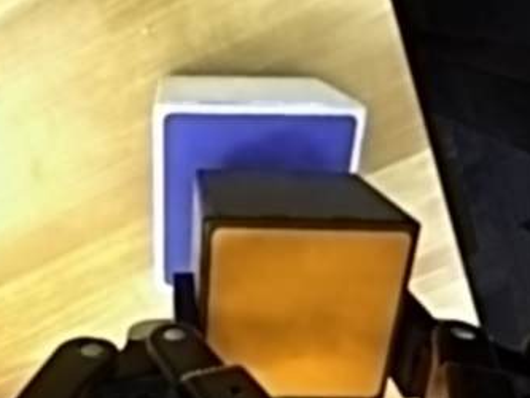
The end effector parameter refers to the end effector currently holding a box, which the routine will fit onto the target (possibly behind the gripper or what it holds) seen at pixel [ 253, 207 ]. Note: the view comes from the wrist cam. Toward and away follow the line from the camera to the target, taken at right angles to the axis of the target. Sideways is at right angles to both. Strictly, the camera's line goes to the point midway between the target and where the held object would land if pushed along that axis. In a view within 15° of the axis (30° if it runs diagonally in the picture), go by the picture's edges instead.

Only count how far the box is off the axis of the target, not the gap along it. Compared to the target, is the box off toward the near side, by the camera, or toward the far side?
Toward the far side, 11.7 mm.
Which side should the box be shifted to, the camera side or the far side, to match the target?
The camera side, 11.7 mm.
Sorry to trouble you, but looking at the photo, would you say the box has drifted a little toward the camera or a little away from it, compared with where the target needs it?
away
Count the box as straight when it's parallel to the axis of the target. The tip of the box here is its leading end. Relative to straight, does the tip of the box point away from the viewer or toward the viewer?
away
